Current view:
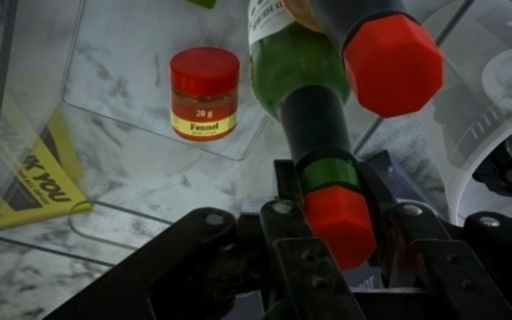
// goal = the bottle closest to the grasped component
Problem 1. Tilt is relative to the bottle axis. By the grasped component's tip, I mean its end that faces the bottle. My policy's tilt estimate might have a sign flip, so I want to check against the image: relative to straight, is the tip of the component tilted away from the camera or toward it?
The tip is tilted away from the camera.
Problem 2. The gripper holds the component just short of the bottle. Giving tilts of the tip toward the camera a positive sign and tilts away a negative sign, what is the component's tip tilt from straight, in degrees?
-3°
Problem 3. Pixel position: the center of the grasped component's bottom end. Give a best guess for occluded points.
(330, 214)
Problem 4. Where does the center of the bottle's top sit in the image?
(333, 203)
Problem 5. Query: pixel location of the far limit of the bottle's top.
(337, 223)
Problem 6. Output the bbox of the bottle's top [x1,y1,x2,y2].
[302, 181, 363, 224]
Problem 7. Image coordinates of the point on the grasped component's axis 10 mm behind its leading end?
(335, 237)
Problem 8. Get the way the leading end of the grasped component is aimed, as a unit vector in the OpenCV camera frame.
[-0.02, -0.59, 0.81]
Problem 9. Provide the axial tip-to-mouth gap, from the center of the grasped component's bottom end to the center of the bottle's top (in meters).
0.004 m
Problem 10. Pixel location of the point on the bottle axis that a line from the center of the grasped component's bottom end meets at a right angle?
(335, 212)
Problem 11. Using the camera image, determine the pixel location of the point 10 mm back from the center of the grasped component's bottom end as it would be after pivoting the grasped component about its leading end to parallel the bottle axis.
(336, 238)
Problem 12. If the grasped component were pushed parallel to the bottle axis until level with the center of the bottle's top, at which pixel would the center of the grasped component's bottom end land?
(328, 205)
